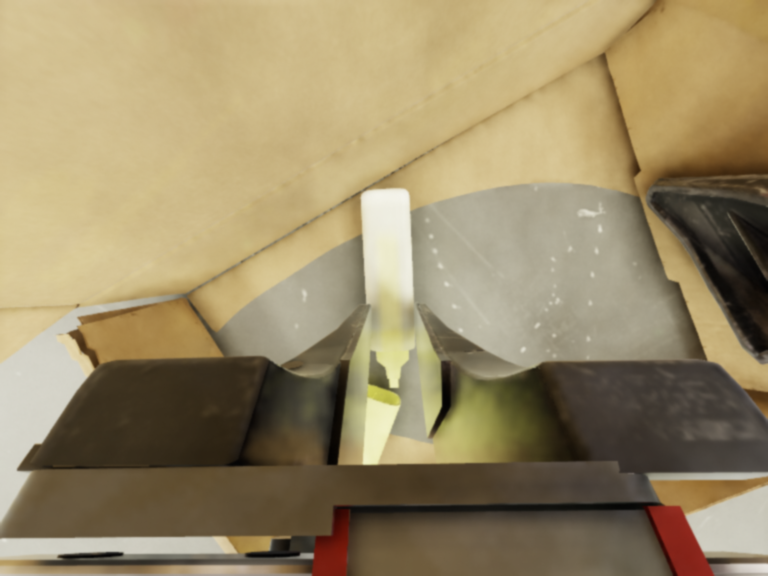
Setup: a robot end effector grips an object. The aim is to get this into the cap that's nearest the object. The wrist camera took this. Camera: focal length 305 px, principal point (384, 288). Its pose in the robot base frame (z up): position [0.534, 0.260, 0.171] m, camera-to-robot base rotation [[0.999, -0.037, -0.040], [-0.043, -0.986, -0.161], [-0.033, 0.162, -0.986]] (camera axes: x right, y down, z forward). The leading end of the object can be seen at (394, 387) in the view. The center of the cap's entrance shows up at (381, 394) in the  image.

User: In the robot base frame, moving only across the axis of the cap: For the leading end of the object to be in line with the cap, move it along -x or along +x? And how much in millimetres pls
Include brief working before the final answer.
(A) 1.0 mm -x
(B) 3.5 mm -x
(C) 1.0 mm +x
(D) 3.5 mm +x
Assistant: Move right ≈ -5.3 mm, along [0.92, -0.35, 0.15]
Move farther from the camera ≈ 9.5 mm, along [0.14, -0.05, -0.99]
x: -5.3 × 0.92 + 9.5 × 0.14 = -3.5 mm
Answer: B
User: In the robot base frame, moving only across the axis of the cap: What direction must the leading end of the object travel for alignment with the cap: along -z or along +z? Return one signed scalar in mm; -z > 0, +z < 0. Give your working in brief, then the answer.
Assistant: Move right ≈ -5.3 mm, along [0.92, -0.35, 0.15]
Move farther from the camera ≈ 9.5 mm, along [0.14, -0.05, -0.99]
z: -5.3 × 0.15 + 9.5 × -0.99 = -10.2 mm
Answer: 10.2
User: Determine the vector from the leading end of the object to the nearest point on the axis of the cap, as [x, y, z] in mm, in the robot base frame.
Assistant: [-3.6, 1.4, -10.2]
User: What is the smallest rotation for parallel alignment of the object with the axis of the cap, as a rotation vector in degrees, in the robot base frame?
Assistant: [-1, 0, -21]
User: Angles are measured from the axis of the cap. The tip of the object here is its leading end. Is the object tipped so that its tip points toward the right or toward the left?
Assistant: Its tip points toward the right.
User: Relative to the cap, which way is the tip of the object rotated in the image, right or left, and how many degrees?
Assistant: Right, 21 degrees
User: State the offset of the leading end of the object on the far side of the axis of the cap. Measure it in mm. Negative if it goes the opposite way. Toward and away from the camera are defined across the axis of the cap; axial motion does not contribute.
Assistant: -9.5
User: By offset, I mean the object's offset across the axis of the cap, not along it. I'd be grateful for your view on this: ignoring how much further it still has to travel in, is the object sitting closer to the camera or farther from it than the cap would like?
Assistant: closer
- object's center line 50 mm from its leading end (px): (389, 294)
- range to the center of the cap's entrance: 18.3 cm
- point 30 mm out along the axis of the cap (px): (398, 346)
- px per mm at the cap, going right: 1.8
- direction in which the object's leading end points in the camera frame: [0.05, 0.98, 0.17]
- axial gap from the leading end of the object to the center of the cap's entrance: 11.7 mm
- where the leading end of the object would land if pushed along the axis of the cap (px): (387, 406)
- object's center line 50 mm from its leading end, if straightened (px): (426, 299)
